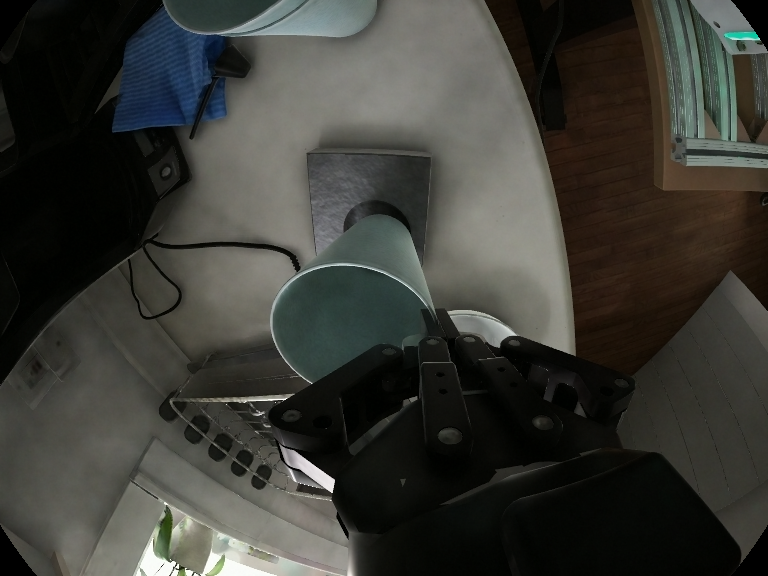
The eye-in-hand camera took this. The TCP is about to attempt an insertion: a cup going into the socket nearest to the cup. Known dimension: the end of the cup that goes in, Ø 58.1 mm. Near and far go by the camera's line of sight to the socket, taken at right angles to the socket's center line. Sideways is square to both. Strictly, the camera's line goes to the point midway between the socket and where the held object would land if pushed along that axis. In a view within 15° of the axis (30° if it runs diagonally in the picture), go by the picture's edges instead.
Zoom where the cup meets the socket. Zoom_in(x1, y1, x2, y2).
zoom_in(230, 130, 490, 390)
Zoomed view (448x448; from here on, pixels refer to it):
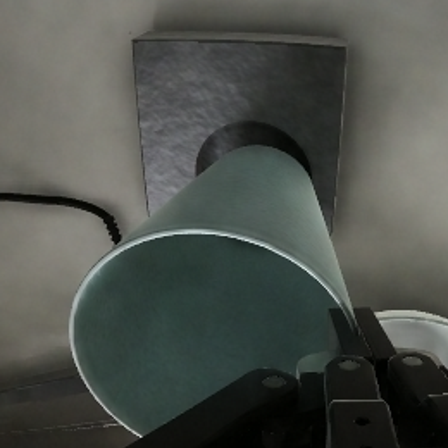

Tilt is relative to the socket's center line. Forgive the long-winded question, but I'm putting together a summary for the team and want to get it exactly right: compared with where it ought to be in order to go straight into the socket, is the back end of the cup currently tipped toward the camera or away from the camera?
Toward

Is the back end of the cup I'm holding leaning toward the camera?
Yes.

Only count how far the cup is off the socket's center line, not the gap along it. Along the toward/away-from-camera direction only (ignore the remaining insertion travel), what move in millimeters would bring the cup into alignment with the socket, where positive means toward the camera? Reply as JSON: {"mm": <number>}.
{"mm": 6.6}

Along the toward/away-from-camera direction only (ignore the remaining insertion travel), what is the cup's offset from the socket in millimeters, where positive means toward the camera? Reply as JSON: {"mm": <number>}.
{"mm": -6.6}

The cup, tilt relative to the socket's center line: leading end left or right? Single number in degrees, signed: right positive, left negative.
-3

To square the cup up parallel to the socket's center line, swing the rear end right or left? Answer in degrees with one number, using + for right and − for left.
-3
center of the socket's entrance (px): (252, 177)
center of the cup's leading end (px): (258, 197)
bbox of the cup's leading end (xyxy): [204, 144, 313, 246]
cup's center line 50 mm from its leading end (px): (245, 242)
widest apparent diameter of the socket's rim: 119 px
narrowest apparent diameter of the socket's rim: 104 px
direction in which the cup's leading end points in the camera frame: [0.10, -0.50, 0.86]
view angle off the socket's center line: 28 deg
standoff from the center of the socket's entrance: 4.6 mm
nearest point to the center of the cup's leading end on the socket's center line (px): (250, 181)
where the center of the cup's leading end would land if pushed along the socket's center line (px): (260, 193)
